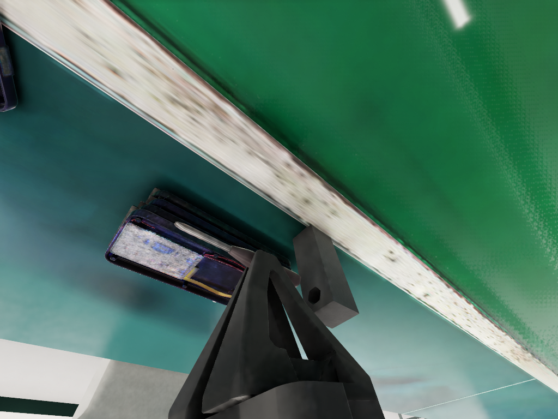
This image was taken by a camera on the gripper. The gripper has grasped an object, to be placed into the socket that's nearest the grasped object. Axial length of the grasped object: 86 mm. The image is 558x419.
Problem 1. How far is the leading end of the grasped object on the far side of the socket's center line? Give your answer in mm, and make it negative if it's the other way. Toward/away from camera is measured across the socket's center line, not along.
6
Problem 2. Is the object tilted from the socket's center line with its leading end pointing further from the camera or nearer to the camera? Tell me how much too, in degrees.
Nearer, 1°
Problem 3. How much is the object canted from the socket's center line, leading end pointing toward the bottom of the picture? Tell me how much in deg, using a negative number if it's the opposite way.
-1
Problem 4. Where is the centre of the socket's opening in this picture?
(314, 295)
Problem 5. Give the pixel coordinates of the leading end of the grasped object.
(297, 281)
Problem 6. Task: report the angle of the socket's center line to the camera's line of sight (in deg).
46°
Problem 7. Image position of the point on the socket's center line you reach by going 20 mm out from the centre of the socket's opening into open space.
(292, 285)
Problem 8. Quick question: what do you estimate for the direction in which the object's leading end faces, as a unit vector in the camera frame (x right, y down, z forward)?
[0.76, 0.49, 0.43]
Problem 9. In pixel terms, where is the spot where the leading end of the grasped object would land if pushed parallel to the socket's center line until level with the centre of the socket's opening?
(310, 287)
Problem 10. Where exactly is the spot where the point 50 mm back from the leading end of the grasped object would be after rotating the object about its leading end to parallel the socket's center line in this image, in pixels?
(235, 250)
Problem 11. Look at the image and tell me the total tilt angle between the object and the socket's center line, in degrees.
1°
